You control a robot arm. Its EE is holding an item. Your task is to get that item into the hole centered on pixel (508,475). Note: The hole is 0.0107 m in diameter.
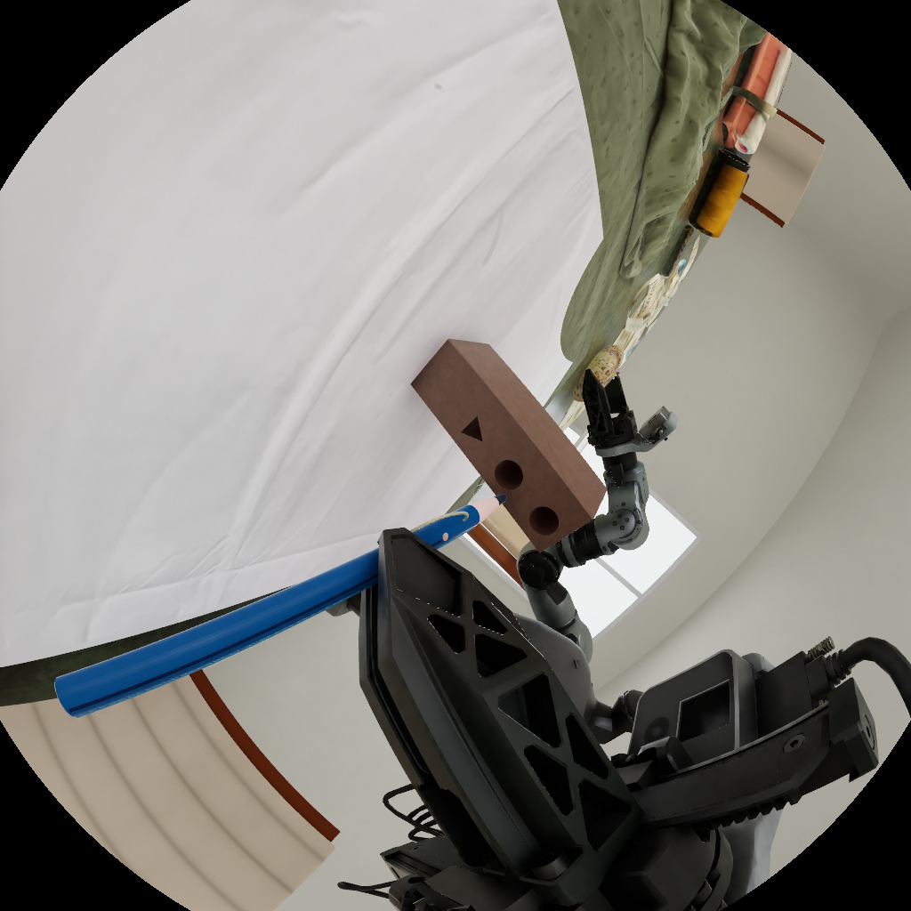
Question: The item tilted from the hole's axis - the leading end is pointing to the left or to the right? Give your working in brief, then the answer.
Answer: Leading end at (505, 496)
50 mm back along its center line: (403, 550)
If it were straight, that would be at (420, 559)
The difference has a component of 18.8 px to the left
At about 3.48 px/mm, that's 18.8 / 3.48 = 5.4 mm
Its rear end leans asin(5.4 / 50) = 6° that way, so its leading end points to the right
So: right

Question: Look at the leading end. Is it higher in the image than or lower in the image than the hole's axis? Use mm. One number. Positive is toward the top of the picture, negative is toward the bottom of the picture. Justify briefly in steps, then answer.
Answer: Leading end at (505, 496), hole at (508, 475)
Gap along the axis ≈ 1.1 mm
Pushed straight in, it lands at (506, 495)
Its miss has a component of 20.7 px toward the bottom of the picture
Scale that way ≈ 2.73 px/mm
Offset = 20.7 / 2.73 = 7.6 mm
So: -7.6

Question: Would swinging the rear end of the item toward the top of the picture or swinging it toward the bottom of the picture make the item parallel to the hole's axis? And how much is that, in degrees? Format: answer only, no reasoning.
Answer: down, 1 deg
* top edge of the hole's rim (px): (509, 460)
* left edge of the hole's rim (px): (494, 472)
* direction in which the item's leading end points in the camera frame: [0.60, -0.18, 0.78]
